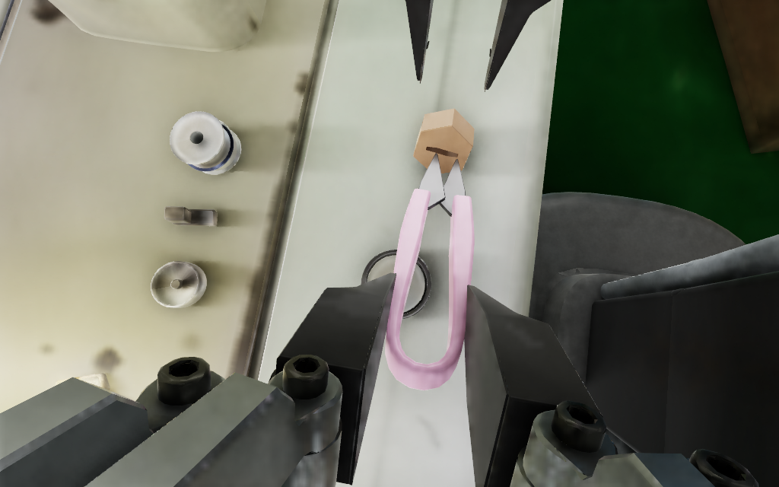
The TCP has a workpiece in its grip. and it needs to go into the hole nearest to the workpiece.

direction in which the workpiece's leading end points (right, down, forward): [0.17, -0.65, 0.74]
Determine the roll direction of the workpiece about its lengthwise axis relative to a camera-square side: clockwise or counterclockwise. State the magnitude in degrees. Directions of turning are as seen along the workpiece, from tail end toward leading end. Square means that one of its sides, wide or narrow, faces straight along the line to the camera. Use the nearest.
clockwise, 11.5°
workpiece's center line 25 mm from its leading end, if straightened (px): (441, 194)
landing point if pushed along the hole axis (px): (447, 152)
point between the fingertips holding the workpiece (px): (430, 287)
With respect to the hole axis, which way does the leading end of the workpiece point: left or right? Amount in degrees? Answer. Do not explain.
left, 0.4°
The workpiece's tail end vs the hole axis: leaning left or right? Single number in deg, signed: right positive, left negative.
0.4
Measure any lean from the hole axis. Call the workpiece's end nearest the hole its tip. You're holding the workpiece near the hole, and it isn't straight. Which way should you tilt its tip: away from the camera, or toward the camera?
toward
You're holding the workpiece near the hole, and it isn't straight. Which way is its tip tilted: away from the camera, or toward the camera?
away
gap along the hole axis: 0.32 cm
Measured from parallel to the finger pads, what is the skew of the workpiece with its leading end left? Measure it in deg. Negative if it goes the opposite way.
-0.9
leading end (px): (446, 157)
